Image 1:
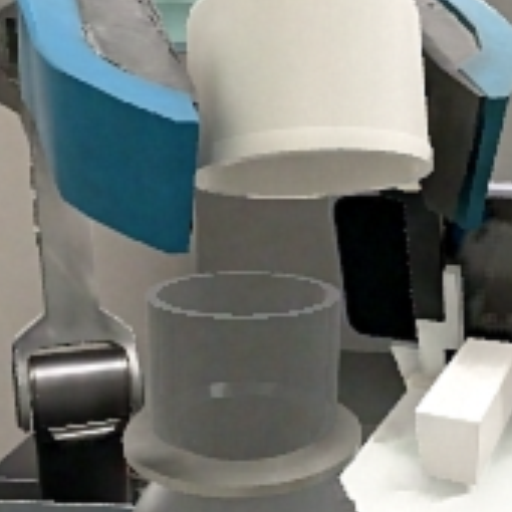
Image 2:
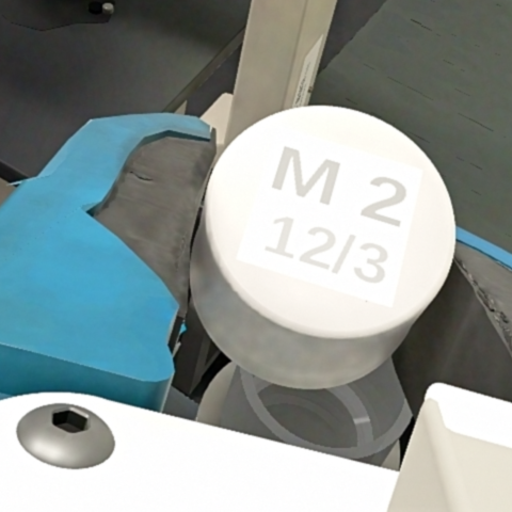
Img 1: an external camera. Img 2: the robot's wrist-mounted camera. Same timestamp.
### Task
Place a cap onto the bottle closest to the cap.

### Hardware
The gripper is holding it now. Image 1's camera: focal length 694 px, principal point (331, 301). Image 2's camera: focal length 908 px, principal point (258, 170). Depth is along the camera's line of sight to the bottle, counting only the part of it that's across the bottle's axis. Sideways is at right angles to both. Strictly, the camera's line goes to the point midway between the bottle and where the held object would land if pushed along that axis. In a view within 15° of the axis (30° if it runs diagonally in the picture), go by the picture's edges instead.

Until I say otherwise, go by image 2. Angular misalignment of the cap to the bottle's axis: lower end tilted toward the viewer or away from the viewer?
Away

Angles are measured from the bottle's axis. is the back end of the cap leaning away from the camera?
no

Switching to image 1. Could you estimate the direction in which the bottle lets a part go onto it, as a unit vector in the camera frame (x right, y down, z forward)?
[-0.03, 0.97, 0.25]

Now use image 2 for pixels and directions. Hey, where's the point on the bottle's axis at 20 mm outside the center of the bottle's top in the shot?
(356, 316)

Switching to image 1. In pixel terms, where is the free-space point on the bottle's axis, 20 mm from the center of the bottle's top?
(244, 180)

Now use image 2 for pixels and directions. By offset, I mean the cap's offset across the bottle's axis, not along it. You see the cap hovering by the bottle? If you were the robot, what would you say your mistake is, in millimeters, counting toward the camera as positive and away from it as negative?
-3.2 mm

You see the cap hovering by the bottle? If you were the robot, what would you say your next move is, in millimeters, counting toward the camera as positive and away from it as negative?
+3.2 mm

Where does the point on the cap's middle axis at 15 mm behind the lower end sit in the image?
(319, 242)

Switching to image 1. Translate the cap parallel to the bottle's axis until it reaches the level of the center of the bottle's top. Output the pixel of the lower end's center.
(309, 295)

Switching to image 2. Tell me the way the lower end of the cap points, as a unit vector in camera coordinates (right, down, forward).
[-0.12, 0.45, 0.89]

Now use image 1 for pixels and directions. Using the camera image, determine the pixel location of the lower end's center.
(311, 177)

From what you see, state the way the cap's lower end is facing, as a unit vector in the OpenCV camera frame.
[0.05, 1.00, -0.01]

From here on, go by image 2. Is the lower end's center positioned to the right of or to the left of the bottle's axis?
Left

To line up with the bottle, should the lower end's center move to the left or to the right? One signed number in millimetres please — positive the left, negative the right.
-11.4

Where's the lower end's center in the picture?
(304, 274)

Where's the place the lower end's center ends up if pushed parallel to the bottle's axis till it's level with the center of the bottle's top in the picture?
(280, 336)

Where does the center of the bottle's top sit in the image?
(329, 373)

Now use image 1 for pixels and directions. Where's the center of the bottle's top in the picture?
(244, 292)

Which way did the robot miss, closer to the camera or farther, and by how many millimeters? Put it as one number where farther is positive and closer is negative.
-2.3 mm

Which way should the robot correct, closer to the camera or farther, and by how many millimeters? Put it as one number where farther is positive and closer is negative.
+2.3 mm

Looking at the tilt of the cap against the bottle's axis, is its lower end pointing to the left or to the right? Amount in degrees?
4 degrees right

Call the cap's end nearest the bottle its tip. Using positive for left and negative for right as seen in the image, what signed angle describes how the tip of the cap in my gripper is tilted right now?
-4°
